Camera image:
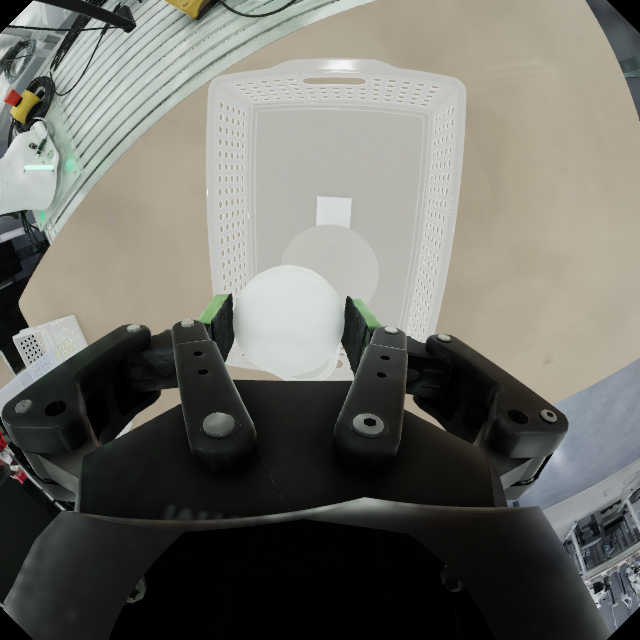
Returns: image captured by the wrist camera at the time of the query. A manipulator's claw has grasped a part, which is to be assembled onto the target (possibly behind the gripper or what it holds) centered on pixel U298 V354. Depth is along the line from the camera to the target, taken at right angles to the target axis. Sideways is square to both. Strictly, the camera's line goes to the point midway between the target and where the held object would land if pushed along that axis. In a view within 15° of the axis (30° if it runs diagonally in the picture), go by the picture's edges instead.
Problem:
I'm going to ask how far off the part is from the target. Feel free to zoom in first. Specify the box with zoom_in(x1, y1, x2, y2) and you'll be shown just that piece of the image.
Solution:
zoom_in(110, 160, 440, 490)
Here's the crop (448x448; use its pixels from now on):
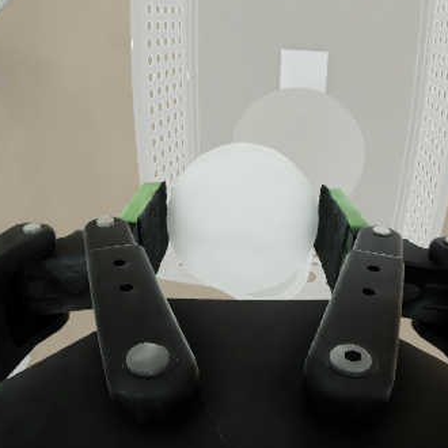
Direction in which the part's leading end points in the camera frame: [-0.11, -0.26, 0.96]
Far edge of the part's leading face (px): [219, 276]
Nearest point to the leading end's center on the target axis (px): [251, 277]
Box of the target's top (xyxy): [205, 215, 310, 306]
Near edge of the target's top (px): [276, 220]
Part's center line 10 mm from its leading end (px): [242, 221]
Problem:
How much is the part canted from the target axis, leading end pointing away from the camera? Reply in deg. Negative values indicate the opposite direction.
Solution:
+16
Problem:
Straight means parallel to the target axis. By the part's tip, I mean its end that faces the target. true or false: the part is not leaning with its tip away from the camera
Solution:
false
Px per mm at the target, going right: 2.4
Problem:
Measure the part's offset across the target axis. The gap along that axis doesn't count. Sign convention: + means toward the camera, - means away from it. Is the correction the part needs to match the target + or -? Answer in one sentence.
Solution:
The correction is -.
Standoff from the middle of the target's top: 9.8 mm
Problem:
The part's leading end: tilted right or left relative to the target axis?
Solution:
Left
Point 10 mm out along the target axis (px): [251, 277]
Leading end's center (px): [242, 214]
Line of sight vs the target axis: 35 deg
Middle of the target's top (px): [256, 263]
